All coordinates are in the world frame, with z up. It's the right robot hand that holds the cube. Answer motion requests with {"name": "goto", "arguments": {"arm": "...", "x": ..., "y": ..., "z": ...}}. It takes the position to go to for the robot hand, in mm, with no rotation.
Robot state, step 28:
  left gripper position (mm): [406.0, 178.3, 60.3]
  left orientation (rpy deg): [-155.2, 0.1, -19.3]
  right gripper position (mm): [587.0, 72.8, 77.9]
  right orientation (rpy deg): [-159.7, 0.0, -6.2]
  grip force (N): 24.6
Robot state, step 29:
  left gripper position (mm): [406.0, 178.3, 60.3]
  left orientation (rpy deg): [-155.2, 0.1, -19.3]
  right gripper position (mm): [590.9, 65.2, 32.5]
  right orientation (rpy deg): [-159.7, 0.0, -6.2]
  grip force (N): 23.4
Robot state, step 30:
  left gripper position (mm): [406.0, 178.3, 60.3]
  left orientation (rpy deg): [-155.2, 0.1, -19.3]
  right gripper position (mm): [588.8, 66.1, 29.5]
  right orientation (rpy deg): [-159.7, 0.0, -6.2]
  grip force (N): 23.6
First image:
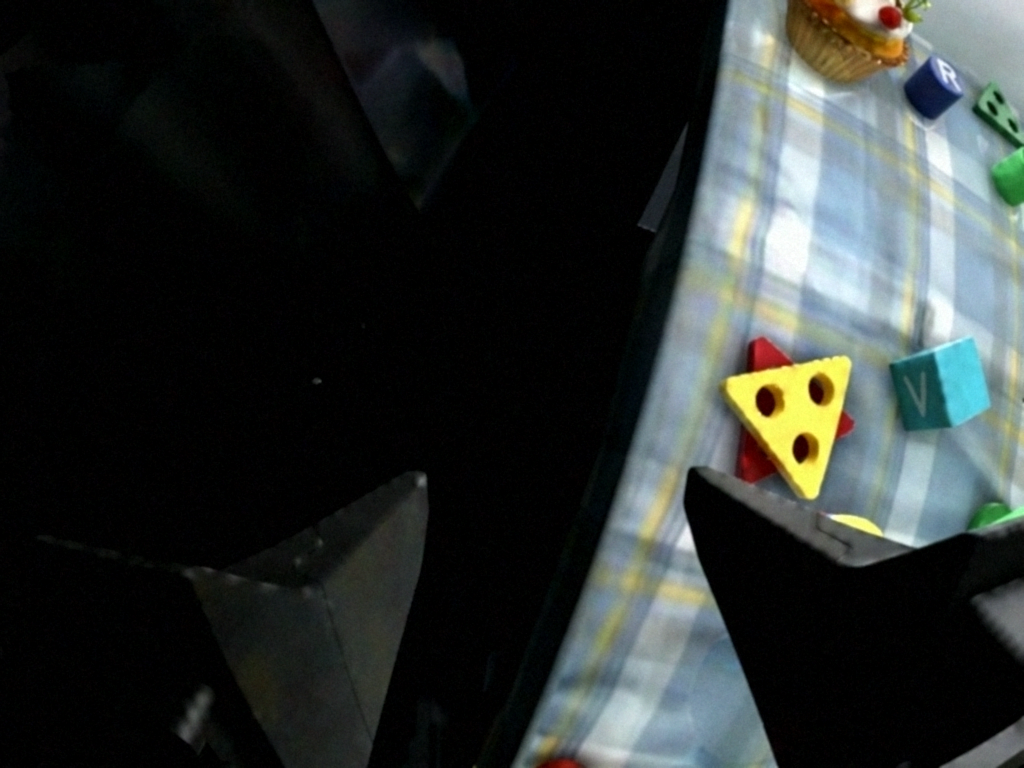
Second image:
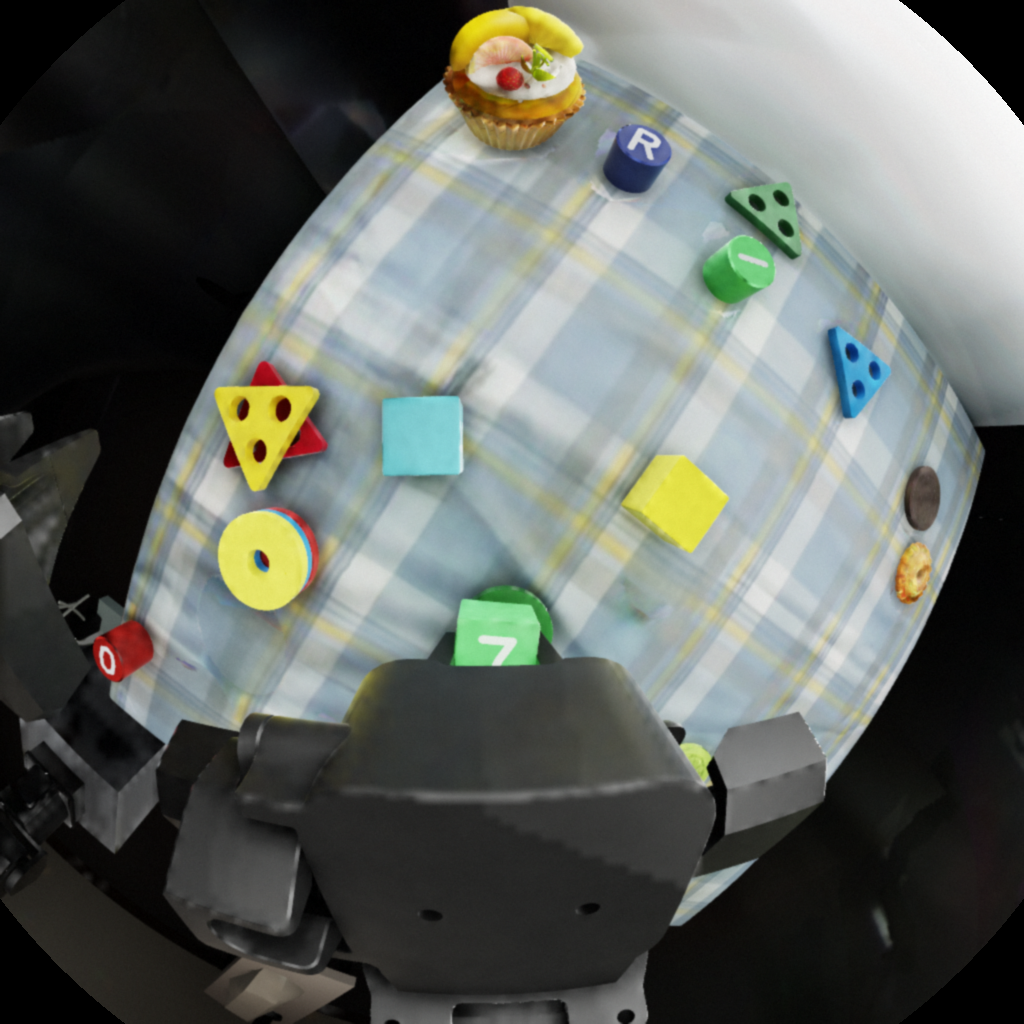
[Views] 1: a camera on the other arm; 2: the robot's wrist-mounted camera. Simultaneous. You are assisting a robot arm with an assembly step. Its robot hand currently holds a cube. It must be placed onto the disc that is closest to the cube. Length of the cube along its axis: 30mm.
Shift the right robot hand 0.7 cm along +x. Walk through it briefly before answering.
Now at [588.8, 66.1, 29.5]
Move by [7.0, 0.0, 0.0]
x: 588.8 + 7.0 = 595.8
y: 66.1 + 0.0 = 66.1
z: 29.5 + 0.0 = 29.5
=> {"name": "goto", "arguments": {"arm": "right", "x": 595.8, "y": 66.1, "z": 29.5}}

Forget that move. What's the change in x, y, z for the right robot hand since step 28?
[1.8, -6.7, -48.4]
